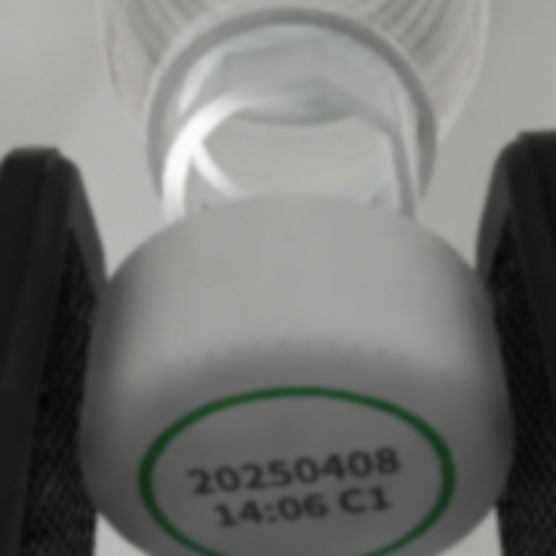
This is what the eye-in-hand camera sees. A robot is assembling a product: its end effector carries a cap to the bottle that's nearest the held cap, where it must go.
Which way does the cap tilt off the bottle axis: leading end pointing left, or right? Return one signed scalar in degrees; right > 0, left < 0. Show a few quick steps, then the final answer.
Leading end at [293, 342]
10 mm back along its center line: [296, 442]
If it were straight, that would be at [294, 417]
The difference has a component of 1.8 px right
At about 14.01 px/mm, that's 1.8 / 14.01 = 0.1 mm
Its tail end leans asin(0.1 / 10) = 1° that way, so its leading end points left
Answer: -1
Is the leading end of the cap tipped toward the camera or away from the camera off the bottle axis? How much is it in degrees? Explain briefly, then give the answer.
If it were straight, the cap would be seen about 32° from end-on
It's seen about 47° from end-on
Its tail end leans 47 - 32 = 15° away from the camera, so its leading end points toward the camera
Answer: Toward, 15 deg
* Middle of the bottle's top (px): [291, 198]
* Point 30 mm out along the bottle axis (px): [292, 368]
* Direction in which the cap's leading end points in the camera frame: [-0.04, -0.55, 0.83]
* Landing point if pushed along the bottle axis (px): [292, 194]
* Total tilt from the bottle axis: 14 deg
